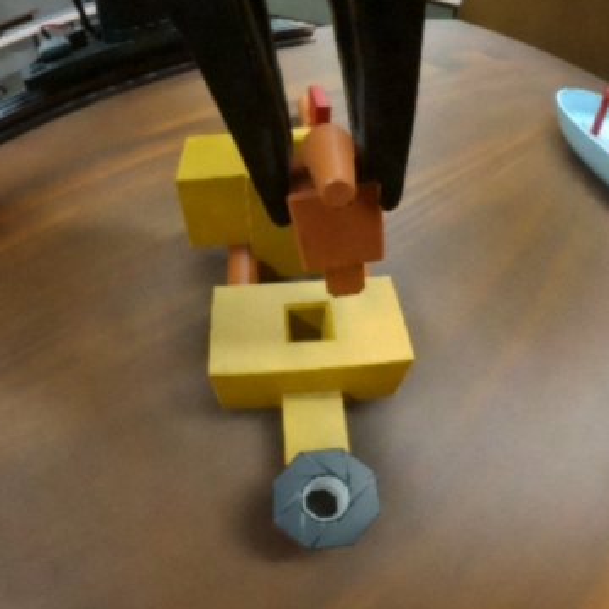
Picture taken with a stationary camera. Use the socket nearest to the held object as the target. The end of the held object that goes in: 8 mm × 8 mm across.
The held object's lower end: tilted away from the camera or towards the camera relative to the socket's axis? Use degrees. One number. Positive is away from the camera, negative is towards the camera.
-2

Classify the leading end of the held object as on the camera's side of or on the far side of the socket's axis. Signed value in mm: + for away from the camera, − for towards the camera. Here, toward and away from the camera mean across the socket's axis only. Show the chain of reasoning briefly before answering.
Lower end at x=345, y=286, socket at x=308, y=321
Gap along the axis ≈ 6.4 mm
Pushed straight in, it lands at x=342, y=304
Its miss has a component of 21.3 px away from the camera
Scale that way ≈ 3.57 px/mm
Offset = 21.3 / 3.57 = 6.0 mm
So: 6.0

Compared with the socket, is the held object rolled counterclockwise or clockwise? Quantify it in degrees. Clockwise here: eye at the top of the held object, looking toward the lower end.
clockwise, 4°

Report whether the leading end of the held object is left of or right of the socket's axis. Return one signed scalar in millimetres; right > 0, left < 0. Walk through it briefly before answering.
Lower end at x=345, y=286, socket at x=308, y=321
Gap along the axis ≈ 6.4 mm
Pushed straight in, it lands at x=342, y=304
Its miss has a component of 30.9 px right
Scale that way ≈ 4.39 px/mm
Offset = 30.9 / 4.39 = 7.0 mm
So: 7.0

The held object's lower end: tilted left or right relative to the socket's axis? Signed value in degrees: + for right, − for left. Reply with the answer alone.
11

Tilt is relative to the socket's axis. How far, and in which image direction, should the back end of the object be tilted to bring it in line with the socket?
11° to the right

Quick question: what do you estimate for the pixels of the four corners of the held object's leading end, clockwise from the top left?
x=329, y=277, x=358, y=273, x=363, y=296, x=331, y=300

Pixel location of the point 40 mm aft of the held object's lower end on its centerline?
x=319, y=111

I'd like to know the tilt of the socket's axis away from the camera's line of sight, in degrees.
34°

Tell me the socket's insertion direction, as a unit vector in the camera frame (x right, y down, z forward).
[0.04, 0.69, 0.72]

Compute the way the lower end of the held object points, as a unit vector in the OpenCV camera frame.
[0.22, 0.72, 0.66]

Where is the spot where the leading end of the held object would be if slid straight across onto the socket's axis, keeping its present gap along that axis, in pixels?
x=310, y=304

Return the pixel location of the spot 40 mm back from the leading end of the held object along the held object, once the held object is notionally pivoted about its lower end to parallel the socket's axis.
x=370, y=114
